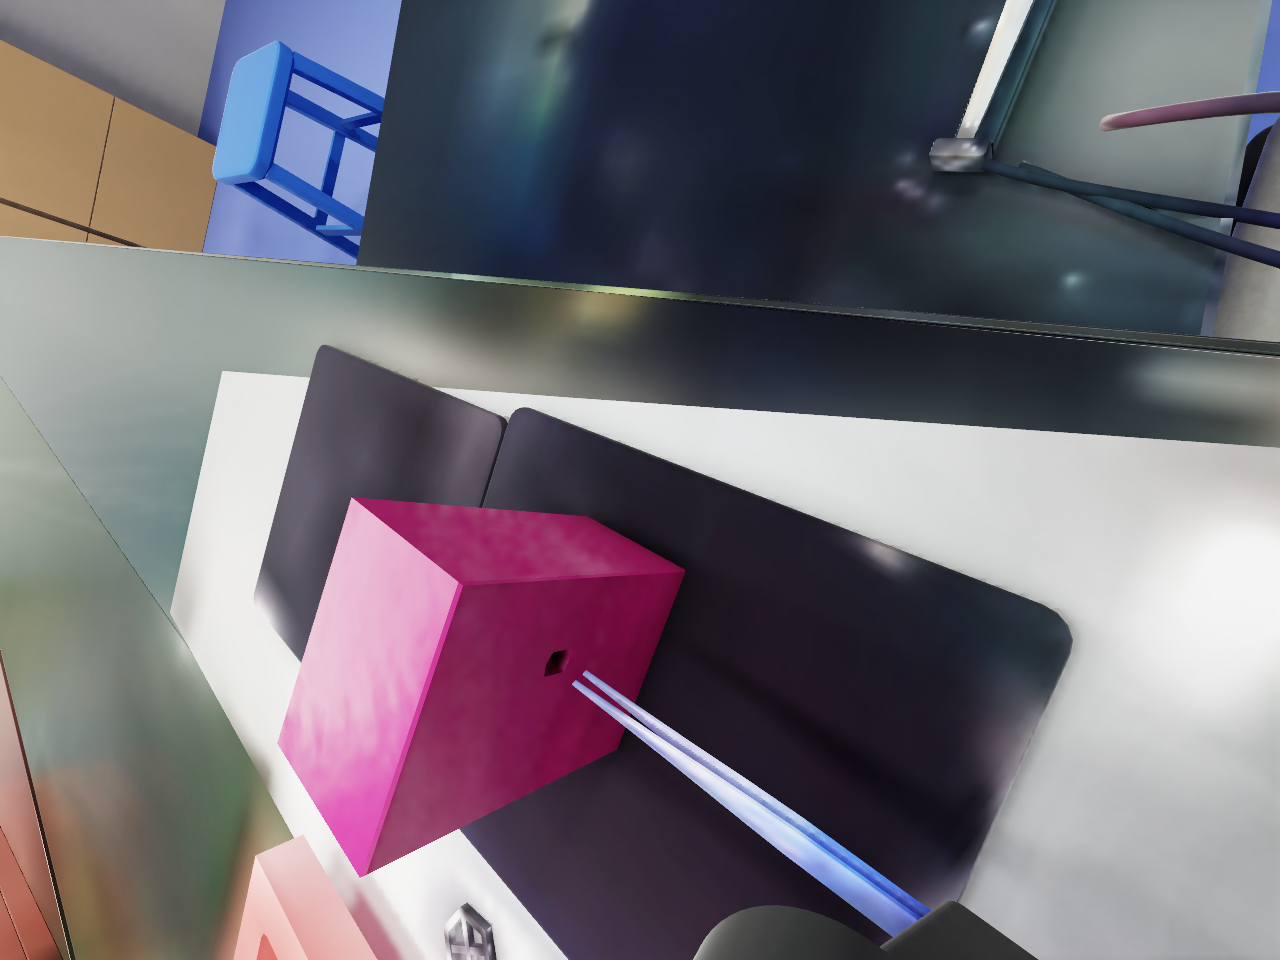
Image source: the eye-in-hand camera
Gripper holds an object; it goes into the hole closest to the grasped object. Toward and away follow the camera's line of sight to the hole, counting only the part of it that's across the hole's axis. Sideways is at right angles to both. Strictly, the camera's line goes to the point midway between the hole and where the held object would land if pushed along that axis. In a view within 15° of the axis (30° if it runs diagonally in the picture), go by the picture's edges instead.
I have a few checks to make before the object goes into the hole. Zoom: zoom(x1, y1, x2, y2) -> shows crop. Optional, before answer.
zoom(410, 560, 680, 830)
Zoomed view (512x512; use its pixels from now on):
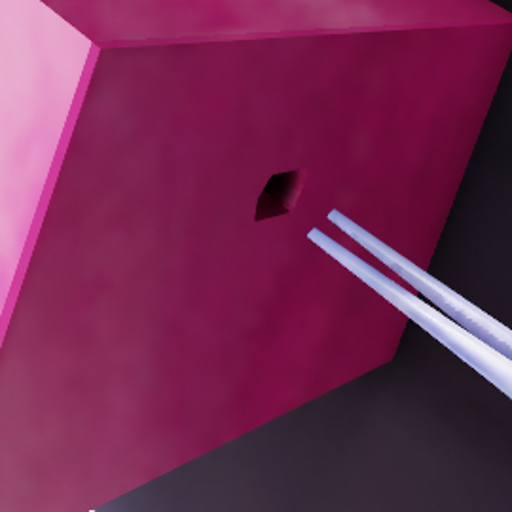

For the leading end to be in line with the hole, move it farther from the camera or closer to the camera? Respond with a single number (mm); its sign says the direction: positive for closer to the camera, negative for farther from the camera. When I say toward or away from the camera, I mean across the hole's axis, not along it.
-5

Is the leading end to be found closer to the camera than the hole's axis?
Yes

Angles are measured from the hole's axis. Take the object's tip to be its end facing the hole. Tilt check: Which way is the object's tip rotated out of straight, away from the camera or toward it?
The tip is rotated 10° toward the camera.

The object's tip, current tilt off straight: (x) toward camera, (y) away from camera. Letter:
x

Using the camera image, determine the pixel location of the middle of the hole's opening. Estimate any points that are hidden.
x=280, y=194

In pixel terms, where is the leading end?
x=320, y=223

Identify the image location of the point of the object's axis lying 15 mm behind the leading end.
x=431, y=305

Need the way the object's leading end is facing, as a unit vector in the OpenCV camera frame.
[-0.81, -0.42, 0.42]

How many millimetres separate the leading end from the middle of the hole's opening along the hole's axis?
10 mm

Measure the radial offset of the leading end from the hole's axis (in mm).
5
